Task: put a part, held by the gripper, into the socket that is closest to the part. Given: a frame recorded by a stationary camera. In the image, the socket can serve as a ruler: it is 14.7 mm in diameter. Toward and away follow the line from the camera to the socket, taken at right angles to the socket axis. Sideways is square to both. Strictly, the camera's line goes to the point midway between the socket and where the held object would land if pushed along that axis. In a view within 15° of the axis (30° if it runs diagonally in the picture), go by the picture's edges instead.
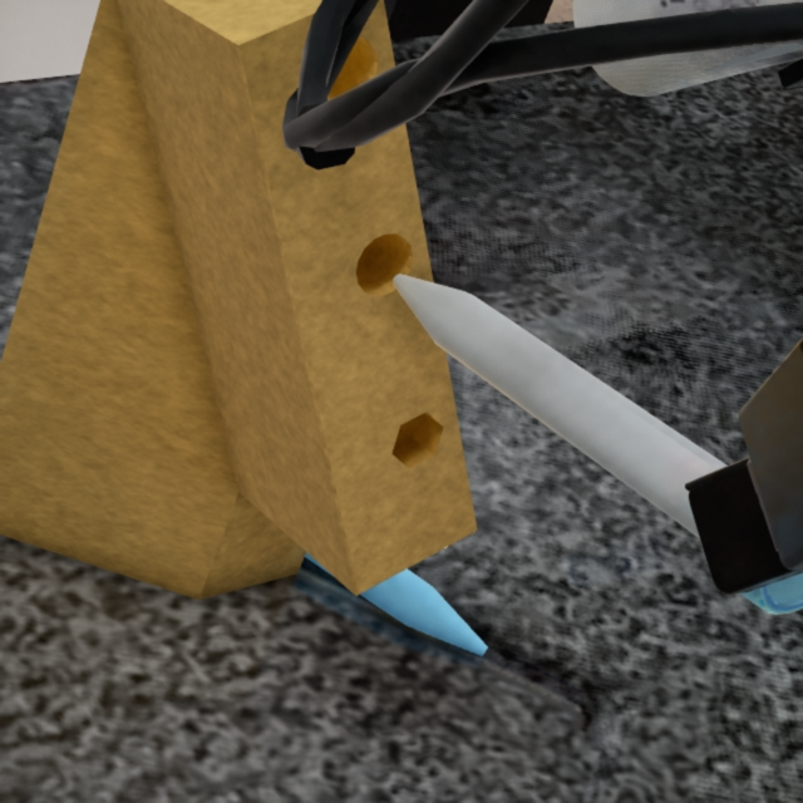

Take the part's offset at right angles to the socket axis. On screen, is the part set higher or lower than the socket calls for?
lower
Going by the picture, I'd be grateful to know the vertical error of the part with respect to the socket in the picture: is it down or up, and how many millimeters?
Down, 1.1 mm
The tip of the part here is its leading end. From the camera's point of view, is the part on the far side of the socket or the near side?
The far side
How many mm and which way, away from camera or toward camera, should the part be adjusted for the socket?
1.9 mm toward the camera.
